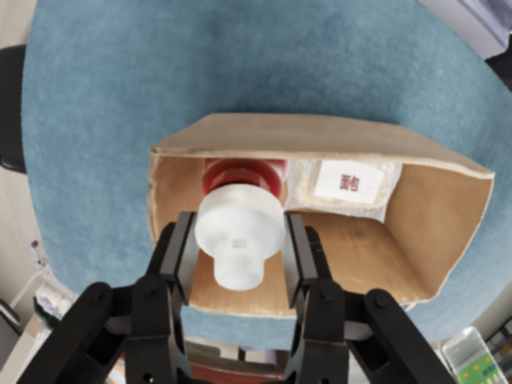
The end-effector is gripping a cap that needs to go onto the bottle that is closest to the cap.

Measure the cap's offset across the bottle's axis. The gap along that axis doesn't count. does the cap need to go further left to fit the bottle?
yes
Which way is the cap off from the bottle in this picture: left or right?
right
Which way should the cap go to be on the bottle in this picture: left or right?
left
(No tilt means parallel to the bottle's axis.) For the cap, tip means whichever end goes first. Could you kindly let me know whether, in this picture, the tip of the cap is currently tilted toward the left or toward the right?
The tip is tilted toward the left.
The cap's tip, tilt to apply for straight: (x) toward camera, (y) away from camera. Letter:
y
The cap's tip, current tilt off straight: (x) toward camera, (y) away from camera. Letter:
x
